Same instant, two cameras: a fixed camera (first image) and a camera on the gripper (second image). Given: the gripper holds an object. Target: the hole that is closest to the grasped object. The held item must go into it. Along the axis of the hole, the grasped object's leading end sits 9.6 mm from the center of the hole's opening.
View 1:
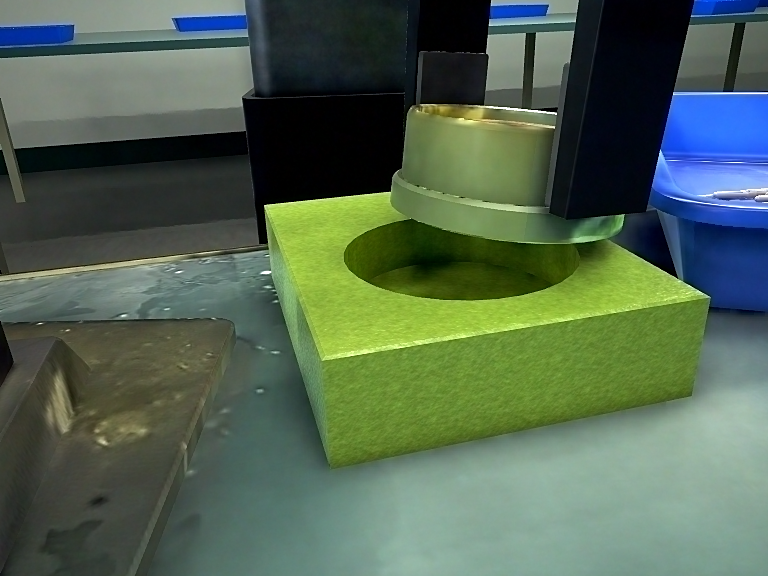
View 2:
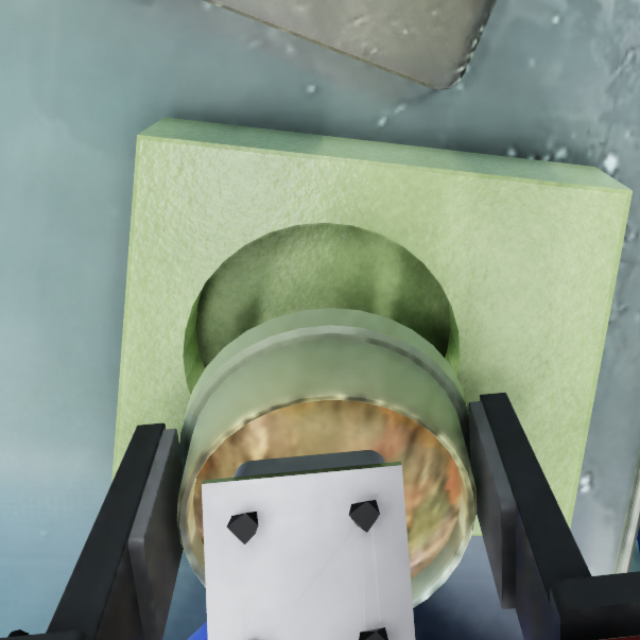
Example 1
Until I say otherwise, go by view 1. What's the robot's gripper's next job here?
Tilt the object's back end 5° left and 5° to the near side, pivoting on its leading end. Move the object 13 mm left and 10 mm to the near side. Then push it straight in.
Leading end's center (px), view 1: [502, 213]
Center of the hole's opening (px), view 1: [459, 250]
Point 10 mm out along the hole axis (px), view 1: [459, 221]
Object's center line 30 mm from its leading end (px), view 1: [516, 119]
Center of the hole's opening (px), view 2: [322, 356]
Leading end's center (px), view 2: [328, 431]
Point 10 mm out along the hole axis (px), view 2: [322, 373]
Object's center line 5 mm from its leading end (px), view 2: [328, 444]
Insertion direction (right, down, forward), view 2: [-0.06, -0.18, 0.98]
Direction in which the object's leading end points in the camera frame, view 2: [-0.08, -0.30, 0.95]
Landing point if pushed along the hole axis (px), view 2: [328, 412]
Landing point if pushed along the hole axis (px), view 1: [501, 241]

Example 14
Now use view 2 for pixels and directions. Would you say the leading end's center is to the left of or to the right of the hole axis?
Right

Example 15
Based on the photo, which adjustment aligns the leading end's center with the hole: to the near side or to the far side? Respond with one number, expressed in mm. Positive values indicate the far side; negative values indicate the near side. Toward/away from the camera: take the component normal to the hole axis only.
-16

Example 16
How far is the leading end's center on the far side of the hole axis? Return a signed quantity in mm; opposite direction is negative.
16
